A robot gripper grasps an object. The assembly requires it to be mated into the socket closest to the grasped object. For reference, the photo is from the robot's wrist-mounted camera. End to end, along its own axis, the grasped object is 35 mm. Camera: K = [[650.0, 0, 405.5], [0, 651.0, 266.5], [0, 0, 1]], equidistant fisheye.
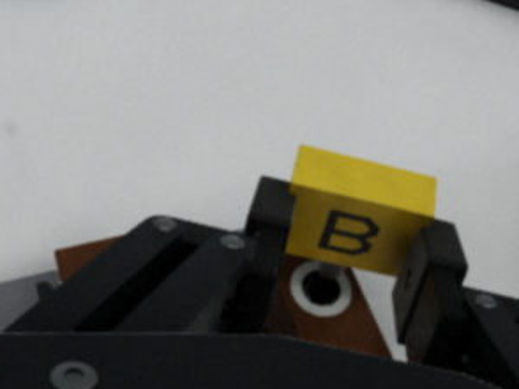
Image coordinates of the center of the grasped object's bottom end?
(329, 271)
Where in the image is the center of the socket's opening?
(321, 288)
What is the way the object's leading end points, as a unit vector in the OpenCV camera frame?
[-0.29, 0.47, 0.83]
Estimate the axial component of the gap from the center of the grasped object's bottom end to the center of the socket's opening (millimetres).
2
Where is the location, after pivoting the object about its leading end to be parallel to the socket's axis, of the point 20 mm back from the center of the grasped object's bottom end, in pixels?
(355, 220)
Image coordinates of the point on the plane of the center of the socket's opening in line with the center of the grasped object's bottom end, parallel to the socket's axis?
(326, 275)
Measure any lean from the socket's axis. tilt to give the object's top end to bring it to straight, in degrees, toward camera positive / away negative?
-4°
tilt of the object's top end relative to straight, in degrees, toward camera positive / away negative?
+4°
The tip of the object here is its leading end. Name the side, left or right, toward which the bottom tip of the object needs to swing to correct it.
left
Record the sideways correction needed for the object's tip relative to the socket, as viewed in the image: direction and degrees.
Left, 3°
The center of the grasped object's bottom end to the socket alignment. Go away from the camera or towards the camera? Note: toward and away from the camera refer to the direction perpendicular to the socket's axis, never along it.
Towards
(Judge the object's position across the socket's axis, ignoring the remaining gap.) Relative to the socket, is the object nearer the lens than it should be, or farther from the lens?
Farther
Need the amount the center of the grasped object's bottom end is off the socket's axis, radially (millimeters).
4
